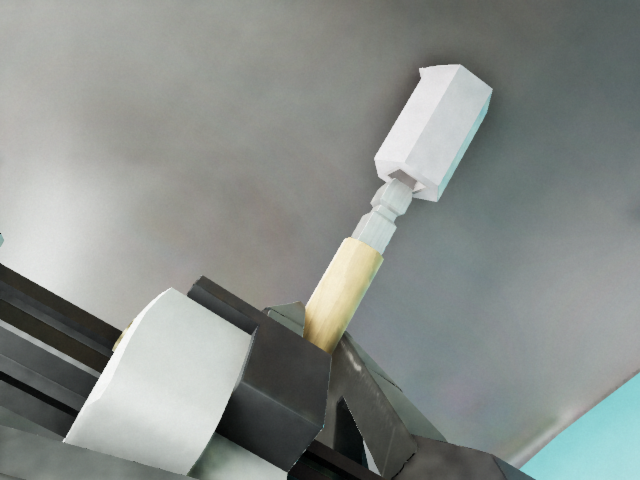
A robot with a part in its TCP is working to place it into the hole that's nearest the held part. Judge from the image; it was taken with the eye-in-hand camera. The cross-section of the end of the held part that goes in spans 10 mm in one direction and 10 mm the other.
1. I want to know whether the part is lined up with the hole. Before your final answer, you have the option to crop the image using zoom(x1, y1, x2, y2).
zoom(300, 140, 450, 290)
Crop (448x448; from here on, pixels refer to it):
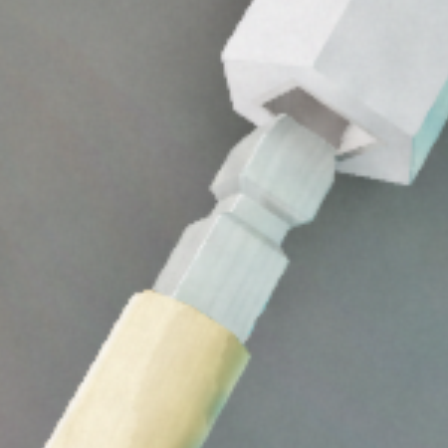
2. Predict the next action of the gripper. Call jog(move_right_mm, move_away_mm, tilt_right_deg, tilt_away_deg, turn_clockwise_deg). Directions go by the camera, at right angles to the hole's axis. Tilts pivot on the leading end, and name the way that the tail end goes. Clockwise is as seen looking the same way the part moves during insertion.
jog(1.1, -3.0, 0, 3, 0)
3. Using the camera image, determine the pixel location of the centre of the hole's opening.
[316, 122]
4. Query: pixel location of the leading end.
[297, 136]
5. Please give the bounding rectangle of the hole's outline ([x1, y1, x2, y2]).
[259, 85, 377, 155]
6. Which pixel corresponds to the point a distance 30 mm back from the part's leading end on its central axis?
[175, 353]
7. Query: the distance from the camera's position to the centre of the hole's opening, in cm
14.8 cm
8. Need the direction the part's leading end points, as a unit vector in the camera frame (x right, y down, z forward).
[0.50, -0.84, 0.20]
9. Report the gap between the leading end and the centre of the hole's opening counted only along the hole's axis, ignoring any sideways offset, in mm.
1.6 mm
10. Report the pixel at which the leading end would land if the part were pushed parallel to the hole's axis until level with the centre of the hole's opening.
[303, 125]
